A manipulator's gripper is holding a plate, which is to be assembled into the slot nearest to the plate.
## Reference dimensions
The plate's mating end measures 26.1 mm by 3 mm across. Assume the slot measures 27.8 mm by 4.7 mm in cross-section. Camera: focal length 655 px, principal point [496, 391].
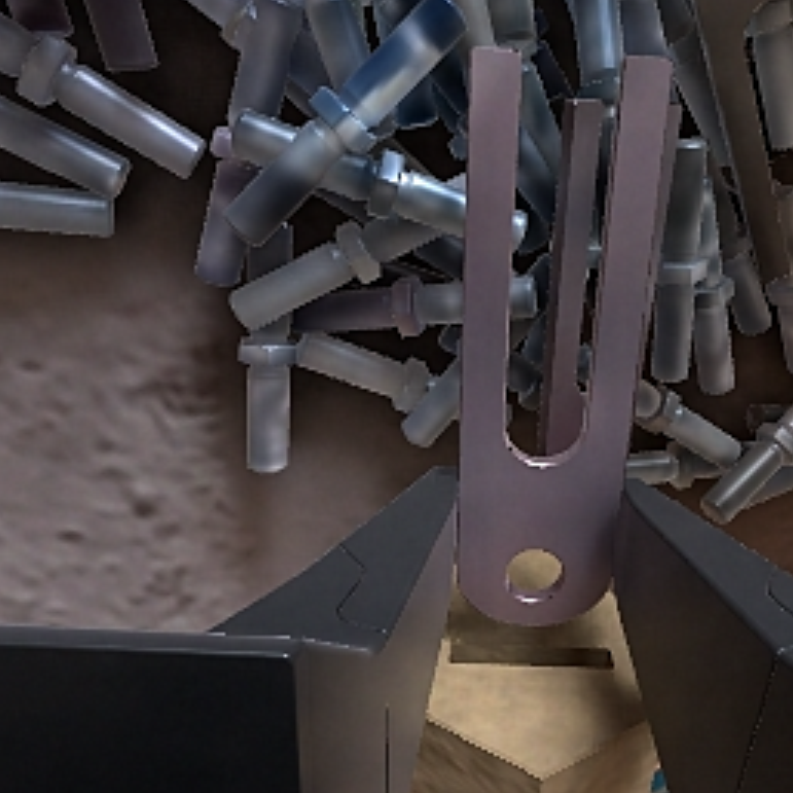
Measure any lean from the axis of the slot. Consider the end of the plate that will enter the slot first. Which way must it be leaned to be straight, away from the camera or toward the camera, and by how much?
Away from the camera, 2°
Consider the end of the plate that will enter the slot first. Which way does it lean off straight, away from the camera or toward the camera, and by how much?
Toward the camera, 2°
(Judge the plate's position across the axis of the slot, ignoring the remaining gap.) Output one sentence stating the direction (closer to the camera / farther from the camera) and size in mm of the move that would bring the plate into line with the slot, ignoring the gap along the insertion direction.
Move it 1.9 mm closer to the camera.
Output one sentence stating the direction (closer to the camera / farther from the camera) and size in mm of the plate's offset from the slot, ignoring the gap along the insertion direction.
The plate is 1.9 mm farther from the camera.
